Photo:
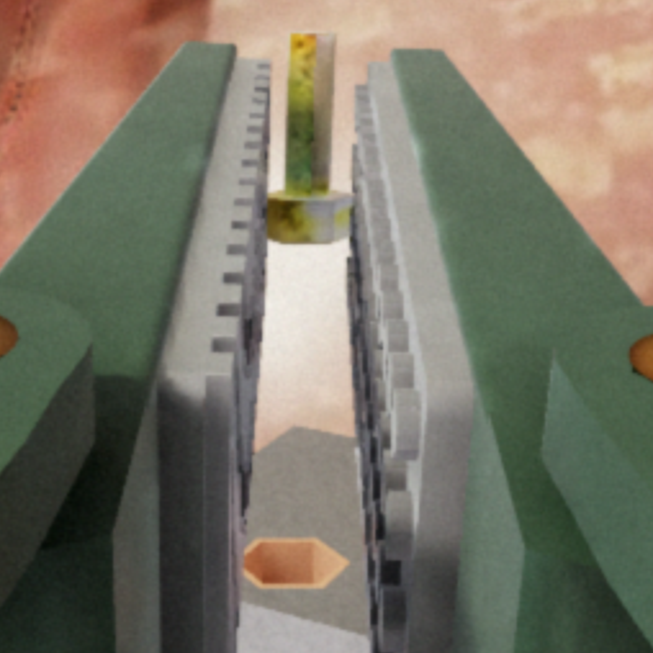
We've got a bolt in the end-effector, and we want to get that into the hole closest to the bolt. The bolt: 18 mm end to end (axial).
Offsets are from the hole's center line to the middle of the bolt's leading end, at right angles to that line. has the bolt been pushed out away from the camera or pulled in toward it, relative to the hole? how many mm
pulled in toward the camera, 3.1 mm
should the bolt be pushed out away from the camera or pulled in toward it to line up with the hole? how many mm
pushed out away from the camera, 3.1 mm
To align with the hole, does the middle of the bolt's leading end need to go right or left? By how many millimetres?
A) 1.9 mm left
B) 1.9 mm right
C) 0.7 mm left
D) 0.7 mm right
A
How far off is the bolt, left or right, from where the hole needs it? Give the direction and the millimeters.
1.9 mm right
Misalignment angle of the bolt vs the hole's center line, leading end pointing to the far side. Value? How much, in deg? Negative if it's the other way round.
-5
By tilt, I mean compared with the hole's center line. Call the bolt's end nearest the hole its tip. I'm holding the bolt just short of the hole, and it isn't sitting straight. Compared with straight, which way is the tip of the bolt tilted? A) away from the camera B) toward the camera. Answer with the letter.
B
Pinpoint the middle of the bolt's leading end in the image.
(305, 237)
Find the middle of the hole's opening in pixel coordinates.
(289, 562)
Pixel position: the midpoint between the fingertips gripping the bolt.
(308, 187)
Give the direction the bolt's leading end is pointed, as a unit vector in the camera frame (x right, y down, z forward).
[0.02, 0.96, 0.27]
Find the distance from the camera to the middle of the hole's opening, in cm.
13.7 cm
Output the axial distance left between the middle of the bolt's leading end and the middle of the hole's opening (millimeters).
34.1
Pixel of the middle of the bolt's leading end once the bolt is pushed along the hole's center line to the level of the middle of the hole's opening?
(308, 577)
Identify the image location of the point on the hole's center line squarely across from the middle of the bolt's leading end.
(284, 228)
